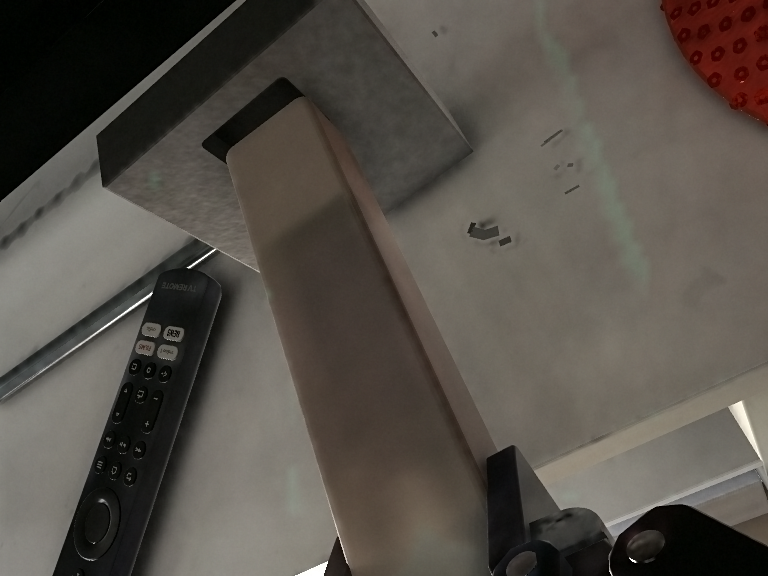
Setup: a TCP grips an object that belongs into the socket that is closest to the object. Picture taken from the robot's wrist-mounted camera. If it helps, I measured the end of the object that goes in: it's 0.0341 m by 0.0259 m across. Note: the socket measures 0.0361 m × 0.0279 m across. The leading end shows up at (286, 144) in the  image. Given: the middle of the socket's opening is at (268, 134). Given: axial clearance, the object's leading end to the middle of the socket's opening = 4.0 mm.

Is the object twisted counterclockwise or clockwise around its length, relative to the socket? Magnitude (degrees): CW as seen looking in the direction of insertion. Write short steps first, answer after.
Across its leading end, its midline runs from (249, 171) to (324, 115)
Matched to the socket, that would run from (250, 172) to (322, 114)
So it's rolled about 3° clockwise
So: 3° clockwise

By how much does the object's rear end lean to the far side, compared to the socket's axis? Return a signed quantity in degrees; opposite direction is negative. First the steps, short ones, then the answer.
Leading end at (286, 144)
50 mm back along its center line: (326, 252)
If it were straight, that would be at (327, 255)
The difference has a component of 2.7 px to the near side
At about 2.12 px/mm, that's 2.7 / 2.12 = 1.3 mm
Its rear end leans asin(1.3 / 50) = 1° that way, so its leading end points to the far side
So: -1

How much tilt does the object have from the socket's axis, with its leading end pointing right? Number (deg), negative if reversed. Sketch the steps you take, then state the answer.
Leading end at (286, 144)
50 mm back along its center line: (326, 252)
If it were straight, that would be at (327, 255)
The difference has a component of 0.2 px left
At about 3.45 px/mm, that's 0.2 / 3.45 = 0.1 mm
Its rear end leans asin(0.1 / 50) = 0° that way
So: 0

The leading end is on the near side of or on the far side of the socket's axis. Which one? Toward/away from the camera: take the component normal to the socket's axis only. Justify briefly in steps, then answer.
Leading end at (286, 144), socket at (268, 134)
Gap along the axis ≈ 4.0 mm
Pushed straight in, it lands at (283, 136)
Its miss has a component of 6.9 px to the far side
Scale that way ≈ 2.34 px/mm
Offset = 6.9 / 2.34 = 2.9 mm
So: Far side

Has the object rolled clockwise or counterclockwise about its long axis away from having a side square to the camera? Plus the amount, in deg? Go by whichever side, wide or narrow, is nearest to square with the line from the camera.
21° counterclockwise

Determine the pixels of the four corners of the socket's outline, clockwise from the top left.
(198, 144), (282, 74), (334, 124), (256, 185)

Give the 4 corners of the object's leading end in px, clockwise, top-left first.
(223, 150), (301, 91), (344, 138), (272, 190)

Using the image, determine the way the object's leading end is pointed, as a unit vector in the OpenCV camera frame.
[-0.32, -0.76, 0.57]

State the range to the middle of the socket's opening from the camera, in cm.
22.1 cm
